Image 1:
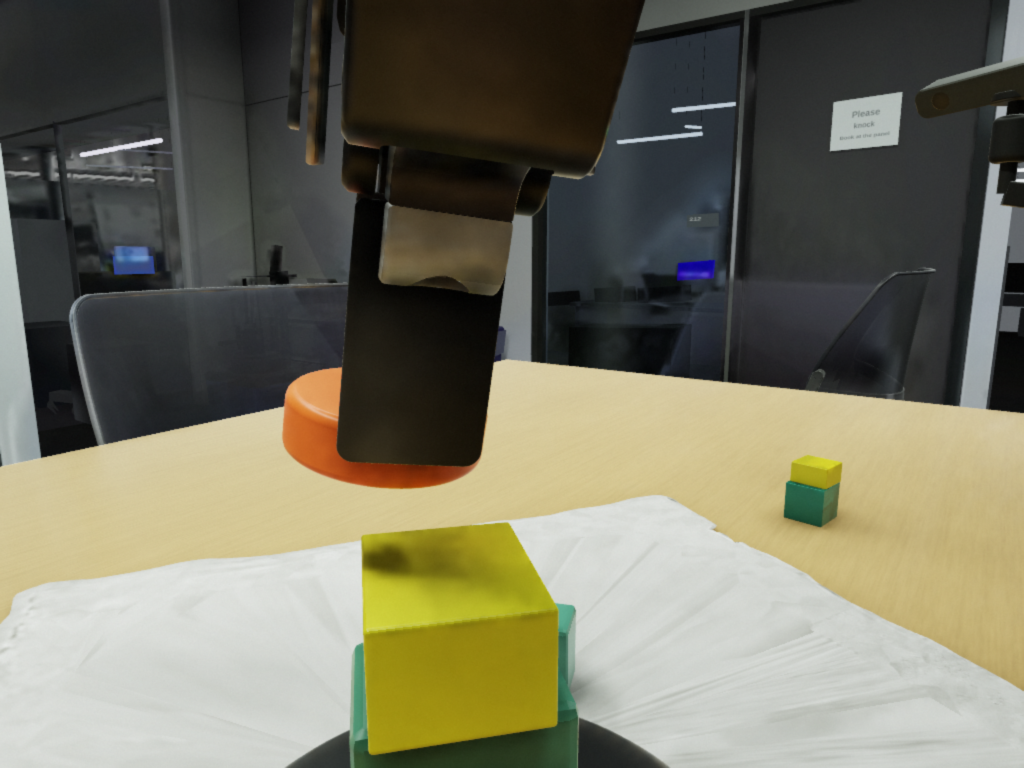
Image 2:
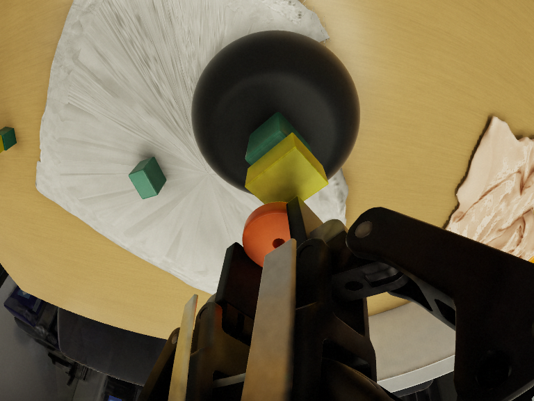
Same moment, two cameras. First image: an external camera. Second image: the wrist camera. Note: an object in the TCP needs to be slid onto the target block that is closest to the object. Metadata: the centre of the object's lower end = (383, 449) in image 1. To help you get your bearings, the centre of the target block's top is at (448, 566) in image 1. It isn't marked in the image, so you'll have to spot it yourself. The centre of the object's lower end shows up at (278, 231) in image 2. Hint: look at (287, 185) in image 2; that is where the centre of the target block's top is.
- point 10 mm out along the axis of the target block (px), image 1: (447, 511)
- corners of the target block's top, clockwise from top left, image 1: (360, 533), (509, 520), (561, 608), (361, 631)
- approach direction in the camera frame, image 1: [0.00, 0.98, 0.18]
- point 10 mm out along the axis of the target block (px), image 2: (287, 196)
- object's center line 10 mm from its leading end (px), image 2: (278, 242)
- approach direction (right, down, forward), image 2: [0.02, -0.59, 0.80]
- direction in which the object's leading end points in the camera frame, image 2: [0.03, -0.44, 0.90]
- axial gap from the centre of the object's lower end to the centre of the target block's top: 0.0174 m
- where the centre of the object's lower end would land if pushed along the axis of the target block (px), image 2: (278, 210)
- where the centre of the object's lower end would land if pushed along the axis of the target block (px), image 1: (387, 537)
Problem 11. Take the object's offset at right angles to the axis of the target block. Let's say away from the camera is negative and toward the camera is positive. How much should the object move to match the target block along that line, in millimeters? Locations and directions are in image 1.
+14.0 mm
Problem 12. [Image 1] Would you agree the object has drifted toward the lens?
No
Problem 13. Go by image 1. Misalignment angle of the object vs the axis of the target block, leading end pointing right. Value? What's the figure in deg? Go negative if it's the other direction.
-8.4
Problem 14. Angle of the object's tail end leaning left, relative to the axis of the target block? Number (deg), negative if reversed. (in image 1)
-8.4
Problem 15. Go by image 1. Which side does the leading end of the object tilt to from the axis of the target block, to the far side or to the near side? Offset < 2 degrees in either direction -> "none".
far side
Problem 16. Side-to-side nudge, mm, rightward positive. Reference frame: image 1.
10.8 mm
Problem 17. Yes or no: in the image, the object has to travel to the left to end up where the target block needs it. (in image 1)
No
